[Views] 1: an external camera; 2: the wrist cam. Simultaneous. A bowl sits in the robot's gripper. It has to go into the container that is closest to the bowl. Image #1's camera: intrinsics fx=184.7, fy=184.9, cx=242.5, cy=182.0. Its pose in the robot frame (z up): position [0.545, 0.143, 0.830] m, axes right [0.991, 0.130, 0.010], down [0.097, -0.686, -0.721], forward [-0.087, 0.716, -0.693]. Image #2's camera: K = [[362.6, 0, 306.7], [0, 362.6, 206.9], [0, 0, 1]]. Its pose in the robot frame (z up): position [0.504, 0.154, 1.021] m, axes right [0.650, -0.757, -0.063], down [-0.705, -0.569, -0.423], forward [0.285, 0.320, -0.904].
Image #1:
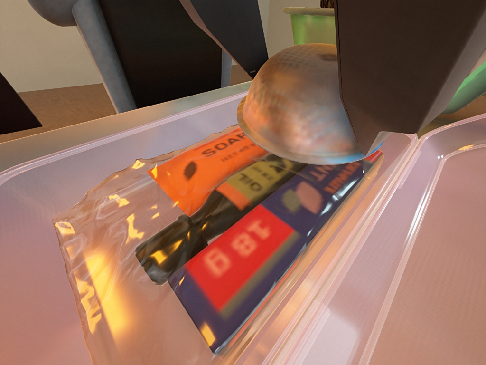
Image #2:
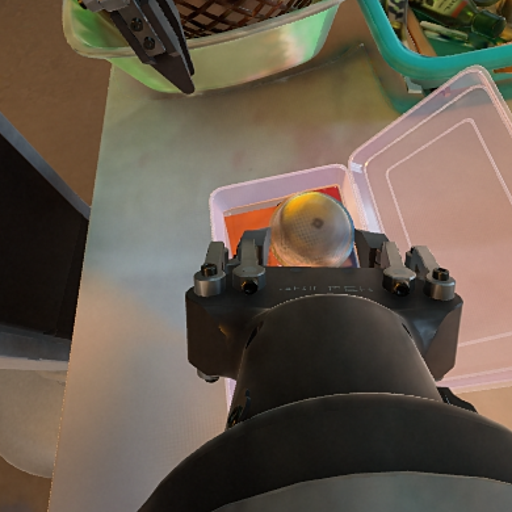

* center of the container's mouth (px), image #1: [239, 149]
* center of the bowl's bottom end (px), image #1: [307, 114]
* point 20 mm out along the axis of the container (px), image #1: [239, 103]
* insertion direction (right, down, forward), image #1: [-0.01, 0.72, 0.69]
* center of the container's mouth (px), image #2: [296, 276]
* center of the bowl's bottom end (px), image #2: [311, 232]
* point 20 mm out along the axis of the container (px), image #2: [293, 268]
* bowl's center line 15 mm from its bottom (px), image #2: [312, 225]
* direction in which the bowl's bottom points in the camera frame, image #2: [-0.04, 0.34, 0.94]
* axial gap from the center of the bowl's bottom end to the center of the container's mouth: 14.3 mm
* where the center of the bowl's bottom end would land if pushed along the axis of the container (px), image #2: [312, 239]
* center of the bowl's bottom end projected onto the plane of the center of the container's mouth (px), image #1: [299, 144]
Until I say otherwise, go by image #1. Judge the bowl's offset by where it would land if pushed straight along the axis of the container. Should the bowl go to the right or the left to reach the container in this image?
The left
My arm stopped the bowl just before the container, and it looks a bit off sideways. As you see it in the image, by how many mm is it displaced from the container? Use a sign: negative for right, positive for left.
-26.2 mm
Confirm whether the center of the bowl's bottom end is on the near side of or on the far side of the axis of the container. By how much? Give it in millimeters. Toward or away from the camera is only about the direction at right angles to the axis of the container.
9.8 mm to the far side
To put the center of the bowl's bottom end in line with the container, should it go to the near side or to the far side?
near side
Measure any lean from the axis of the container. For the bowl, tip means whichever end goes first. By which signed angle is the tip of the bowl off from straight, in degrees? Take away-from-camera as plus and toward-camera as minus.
+8°
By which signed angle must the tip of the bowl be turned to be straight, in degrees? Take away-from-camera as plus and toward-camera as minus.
-8°
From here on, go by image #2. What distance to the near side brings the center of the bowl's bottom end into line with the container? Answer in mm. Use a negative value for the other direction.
22.8
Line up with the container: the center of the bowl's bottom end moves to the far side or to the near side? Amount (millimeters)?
22.8 mm to the near side
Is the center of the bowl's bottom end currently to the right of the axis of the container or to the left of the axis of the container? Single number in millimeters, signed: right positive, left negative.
16.3
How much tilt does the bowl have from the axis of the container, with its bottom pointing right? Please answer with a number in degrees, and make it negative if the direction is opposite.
-5
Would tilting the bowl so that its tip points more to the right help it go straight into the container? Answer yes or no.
yes
